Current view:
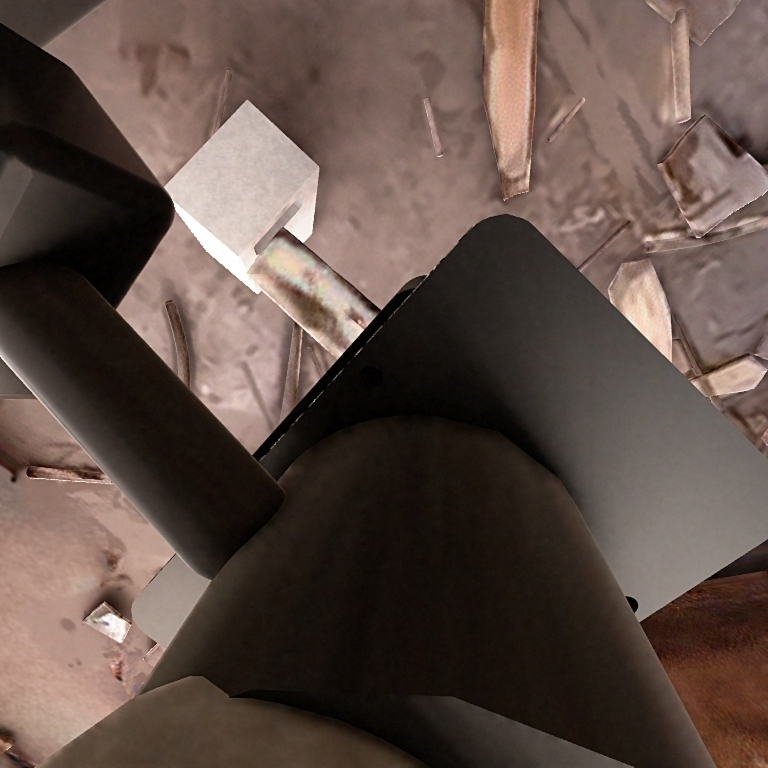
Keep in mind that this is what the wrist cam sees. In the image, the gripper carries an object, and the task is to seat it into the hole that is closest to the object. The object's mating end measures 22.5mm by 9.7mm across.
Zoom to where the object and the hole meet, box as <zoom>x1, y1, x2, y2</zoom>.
<zoom>110, 100, 390, 380</zoom>
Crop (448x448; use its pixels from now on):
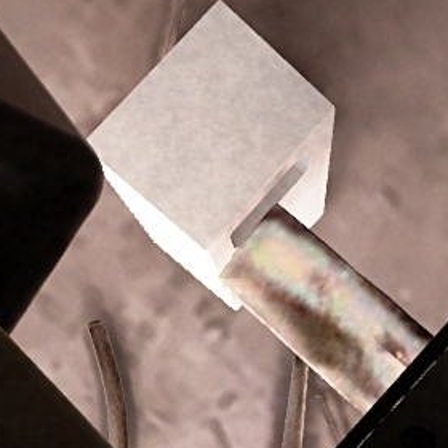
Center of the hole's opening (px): (270, 200)
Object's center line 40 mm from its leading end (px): (384, 360)
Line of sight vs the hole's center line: 77 deg

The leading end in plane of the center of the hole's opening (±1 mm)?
No
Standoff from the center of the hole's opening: 4.0 mm
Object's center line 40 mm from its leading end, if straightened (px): (384, 361)
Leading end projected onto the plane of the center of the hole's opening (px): (232, 228)

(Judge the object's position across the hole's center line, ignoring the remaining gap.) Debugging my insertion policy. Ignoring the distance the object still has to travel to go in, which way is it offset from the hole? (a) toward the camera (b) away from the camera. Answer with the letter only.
a

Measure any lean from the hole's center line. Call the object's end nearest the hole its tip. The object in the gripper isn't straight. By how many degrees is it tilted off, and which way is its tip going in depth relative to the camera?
4°, tip away from the camera

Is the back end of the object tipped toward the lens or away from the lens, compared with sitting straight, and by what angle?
Toward the lens, 4°
